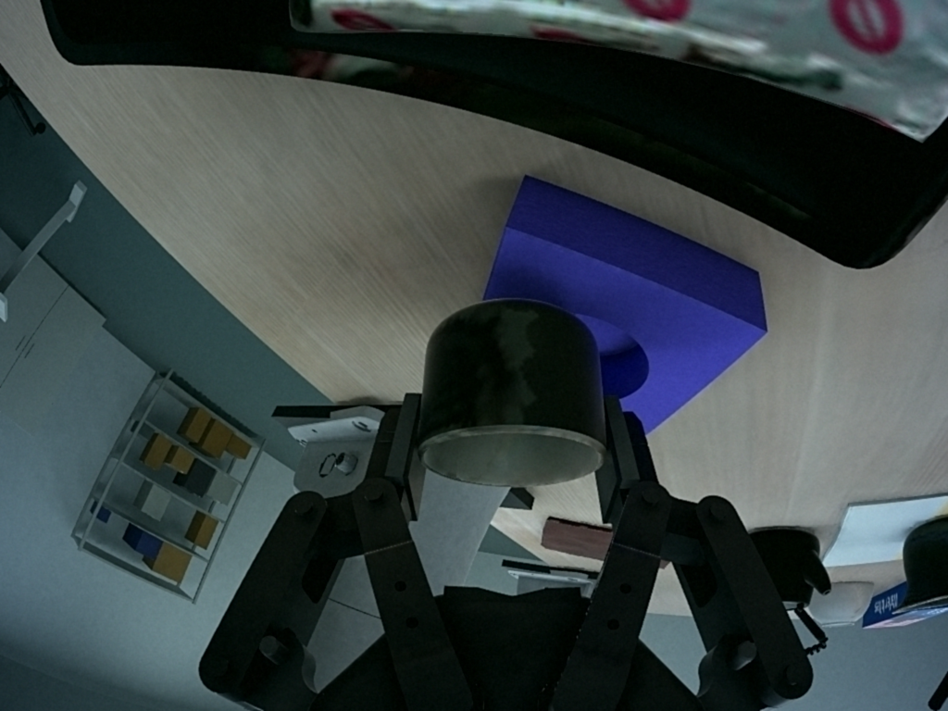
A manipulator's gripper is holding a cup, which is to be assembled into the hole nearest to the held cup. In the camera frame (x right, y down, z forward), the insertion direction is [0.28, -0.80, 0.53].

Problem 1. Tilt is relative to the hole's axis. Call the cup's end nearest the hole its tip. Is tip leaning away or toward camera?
toward

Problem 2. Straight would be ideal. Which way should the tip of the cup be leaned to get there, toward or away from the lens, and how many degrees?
Away from the lens, 3.3°

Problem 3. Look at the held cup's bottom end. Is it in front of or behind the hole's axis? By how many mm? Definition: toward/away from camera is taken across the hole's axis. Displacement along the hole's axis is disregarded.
25.4 mm in front

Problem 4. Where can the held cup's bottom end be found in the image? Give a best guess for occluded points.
(512, 340)

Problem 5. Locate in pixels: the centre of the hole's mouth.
(573, 363)

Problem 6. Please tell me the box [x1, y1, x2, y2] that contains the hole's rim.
[499, 312, 649, 402]

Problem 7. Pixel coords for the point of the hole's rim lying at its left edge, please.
(499, 344)

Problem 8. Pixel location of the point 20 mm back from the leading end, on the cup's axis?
(512, 393)

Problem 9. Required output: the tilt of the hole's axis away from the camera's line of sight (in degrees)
55.5

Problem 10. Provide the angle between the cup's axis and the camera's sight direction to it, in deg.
57.7

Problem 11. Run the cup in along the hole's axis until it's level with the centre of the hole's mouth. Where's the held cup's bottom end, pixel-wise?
(521, 309)

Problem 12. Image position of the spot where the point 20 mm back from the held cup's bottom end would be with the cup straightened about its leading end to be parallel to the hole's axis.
(497, 389)
